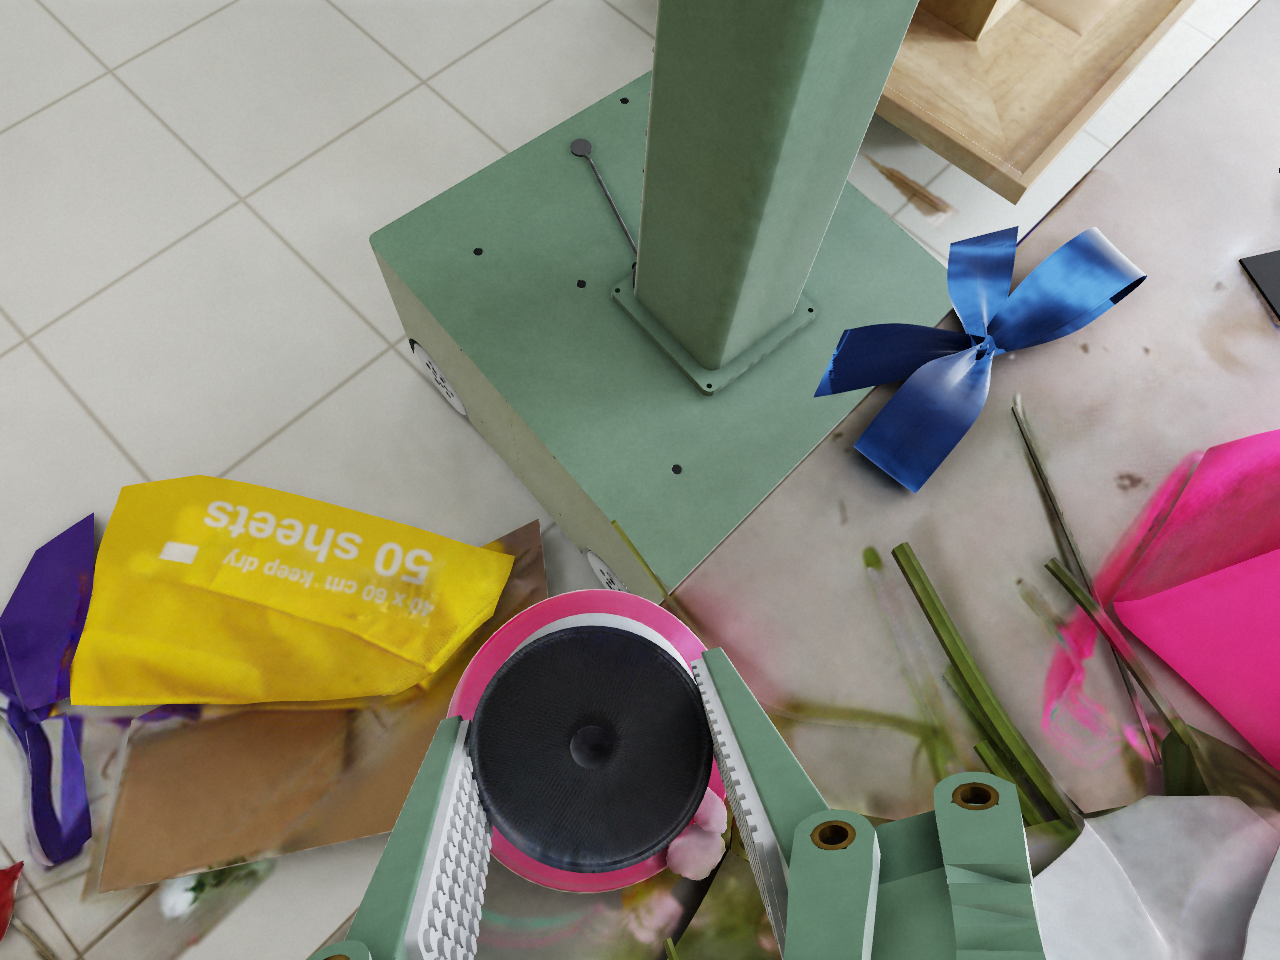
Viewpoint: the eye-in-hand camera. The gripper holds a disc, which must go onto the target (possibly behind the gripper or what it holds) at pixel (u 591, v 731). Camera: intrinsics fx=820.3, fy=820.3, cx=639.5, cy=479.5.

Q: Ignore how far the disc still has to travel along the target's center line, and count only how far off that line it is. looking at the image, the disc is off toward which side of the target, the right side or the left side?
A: the right side

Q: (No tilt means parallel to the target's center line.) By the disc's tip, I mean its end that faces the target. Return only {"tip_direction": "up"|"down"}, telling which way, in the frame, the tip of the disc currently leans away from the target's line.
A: {"tip_direction": "up"}
